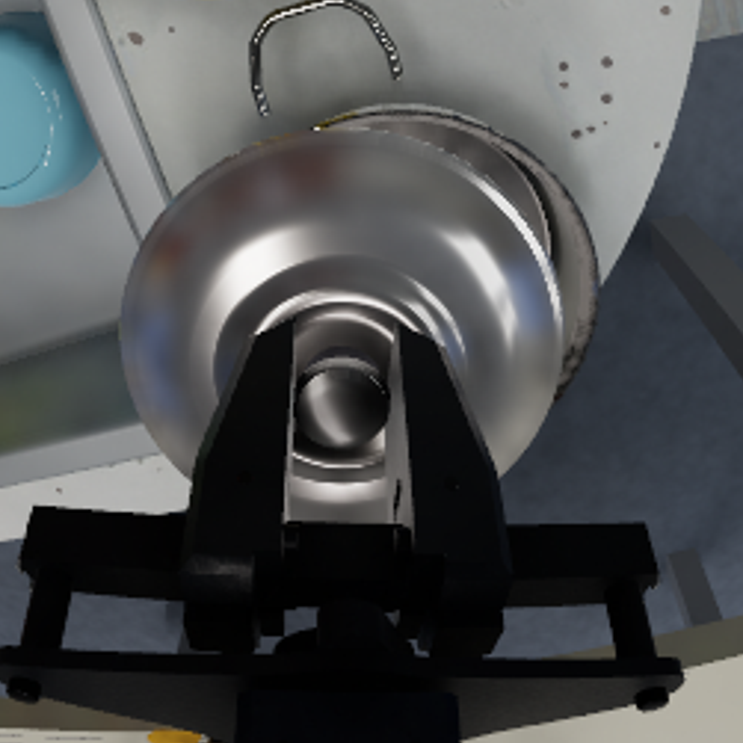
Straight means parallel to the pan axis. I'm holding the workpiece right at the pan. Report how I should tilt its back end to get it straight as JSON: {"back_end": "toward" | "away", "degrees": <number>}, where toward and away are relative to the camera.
{"back_end": "away", "degrees": 4}

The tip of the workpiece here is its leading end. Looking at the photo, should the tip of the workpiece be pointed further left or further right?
It should be pointed further right.

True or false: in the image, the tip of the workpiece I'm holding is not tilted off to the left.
False

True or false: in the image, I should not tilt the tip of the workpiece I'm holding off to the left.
True

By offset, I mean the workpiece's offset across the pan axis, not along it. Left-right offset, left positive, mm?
12.6 mm

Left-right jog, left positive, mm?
-12.6 mm
